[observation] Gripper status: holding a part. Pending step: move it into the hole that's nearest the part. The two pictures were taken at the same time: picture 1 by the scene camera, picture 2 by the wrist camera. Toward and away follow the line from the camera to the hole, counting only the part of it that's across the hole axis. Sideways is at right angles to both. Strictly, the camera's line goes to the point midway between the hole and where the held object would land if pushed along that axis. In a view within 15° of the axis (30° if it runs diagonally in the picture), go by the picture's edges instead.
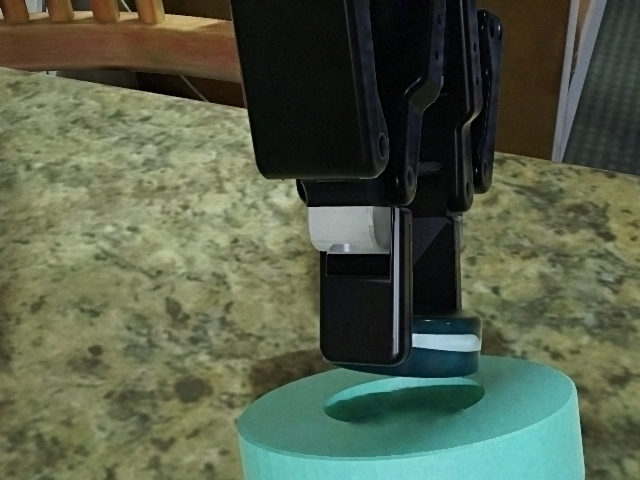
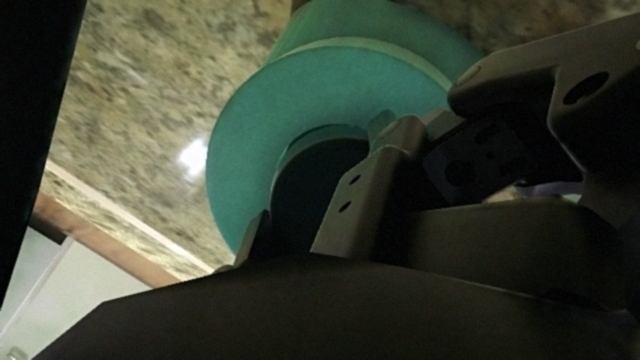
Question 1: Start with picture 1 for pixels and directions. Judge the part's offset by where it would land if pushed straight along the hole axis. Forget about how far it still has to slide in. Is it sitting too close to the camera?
No
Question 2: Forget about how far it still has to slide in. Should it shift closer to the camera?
Yes
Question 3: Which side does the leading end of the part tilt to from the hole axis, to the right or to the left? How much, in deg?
Left, 11°
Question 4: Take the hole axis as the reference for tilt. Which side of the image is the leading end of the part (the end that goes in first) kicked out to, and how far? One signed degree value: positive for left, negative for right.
11°
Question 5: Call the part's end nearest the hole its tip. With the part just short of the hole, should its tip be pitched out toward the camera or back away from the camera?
Back away from the camera
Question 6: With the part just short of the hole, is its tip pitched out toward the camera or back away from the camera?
Out toward the camera
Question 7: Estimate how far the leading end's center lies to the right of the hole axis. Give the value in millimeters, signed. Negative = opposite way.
0.3
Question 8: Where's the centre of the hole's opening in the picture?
[403, 398]
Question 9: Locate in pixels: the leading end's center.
[400, 363]
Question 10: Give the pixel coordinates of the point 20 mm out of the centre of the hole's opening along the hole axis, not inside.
[394, 322]
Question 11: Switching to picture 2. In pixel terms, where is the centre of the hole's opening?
[340, 190]
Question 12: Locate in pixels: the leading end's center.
[341, 192]
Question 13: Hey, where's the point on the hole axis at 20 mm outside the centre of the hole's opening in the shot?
[329, 215]
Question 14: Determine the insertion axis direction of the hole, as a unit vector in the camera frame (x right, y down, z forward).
[0.18, -0.33, 0.93]
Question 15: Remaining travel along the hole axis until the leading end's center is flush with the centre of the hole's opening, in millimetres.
8.3 mm
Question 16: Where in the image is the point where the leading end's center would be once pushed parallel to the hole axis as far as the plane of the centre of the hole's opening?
[345, 183]
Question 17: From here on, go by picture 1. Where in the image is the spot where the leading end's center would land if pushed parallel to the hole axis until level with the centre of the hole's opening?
[404, 394]
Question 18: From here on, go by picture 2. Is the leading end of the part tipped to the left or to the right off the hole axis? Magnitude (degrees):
Left, 11°
